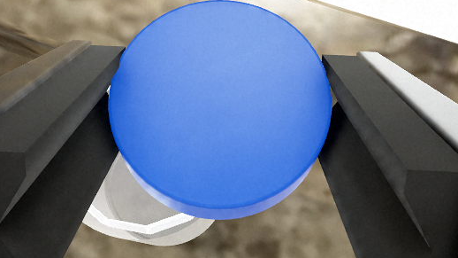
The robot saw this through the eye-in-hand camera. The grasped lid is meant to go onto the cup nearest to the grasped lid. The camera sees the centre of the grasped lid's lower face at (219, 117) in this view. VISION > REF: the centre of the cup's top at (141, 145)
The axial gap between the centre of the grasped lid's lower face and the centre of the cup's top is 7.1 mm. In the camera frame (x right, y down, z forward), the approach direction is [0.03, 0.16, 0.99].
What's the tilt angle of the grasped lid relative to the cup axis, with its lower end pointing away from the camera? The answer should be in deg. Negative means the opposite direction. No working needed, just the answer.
-4
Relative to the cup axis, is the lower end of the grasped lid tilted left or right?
Left
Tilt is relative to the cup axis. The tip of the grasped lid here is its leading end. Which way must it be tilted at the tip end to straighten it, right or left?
right
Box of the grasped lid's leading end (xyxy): [115, 24, 323, 218]
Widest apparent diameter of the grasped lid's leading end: 208 px
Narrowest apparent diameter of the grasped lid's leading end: 195 px
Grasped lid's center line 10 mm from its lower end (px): (219, 99)
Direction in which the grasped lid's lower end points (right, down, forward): [0.01, 0.25, 0.97]
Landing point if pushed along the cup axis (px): (219, 125)
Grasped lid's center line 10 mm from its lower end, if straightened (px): (218, 103)
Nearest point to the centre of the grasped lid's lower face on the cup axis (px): (136, 137)
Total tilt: 5 degrees
